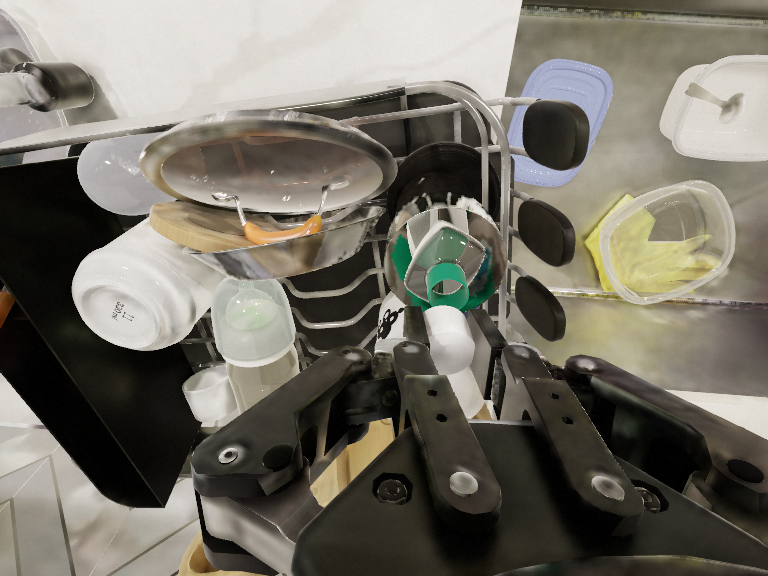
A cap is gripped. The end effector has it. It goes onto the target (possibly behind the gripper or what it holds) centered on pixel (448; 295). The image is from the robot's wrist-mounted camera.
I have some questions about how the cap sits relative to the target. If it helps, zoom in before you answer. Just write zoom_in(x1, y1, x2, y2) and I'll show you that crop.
zoom_in(360, 240, 500, 380)
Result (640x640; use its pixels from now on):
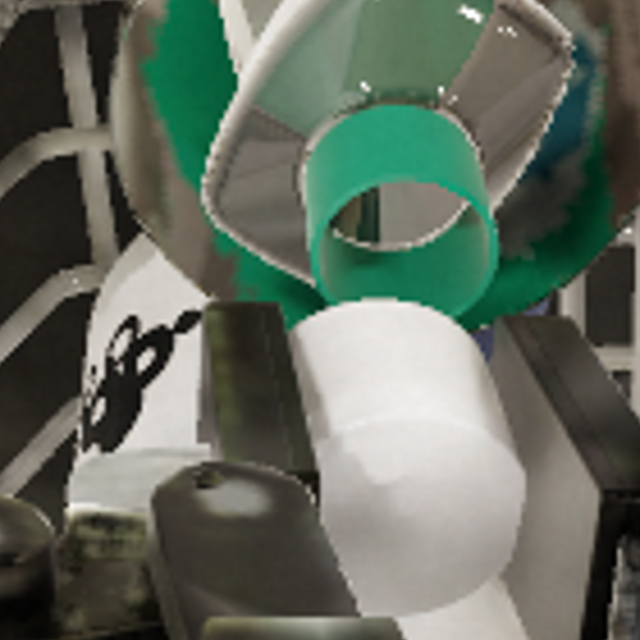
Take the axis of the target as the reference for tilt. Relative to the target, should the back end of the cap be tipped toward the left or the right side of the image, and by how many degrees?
Toward the left side, 5 degrees
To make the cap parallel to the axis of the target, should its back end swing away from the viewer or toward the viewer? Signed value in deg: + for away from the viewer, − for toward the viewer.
+1
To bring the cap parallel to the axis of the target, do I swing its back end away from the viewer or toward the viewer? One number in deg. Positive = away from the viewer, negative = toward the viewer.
+1
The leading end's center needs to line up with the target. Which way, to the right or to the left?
Right
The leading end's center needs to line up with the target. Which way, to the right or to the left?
Right
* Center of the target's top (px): (404, 255)
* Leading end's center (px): (369, 401)
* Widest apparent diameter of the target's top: 190 px
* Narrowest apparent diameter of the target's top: 158 px
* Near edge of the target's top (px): (393, 173)
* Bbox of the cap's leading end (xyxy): [248, 298, 490, 498]
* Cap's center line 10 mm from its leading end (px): (385, 465)
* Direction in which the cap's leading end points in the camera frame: [-0.02, -0.49, 0.87]
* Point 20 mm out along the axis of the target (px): (421, 363)
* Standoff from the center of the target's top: 25 mm
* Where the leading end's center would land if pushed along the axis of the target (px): (354, 265)
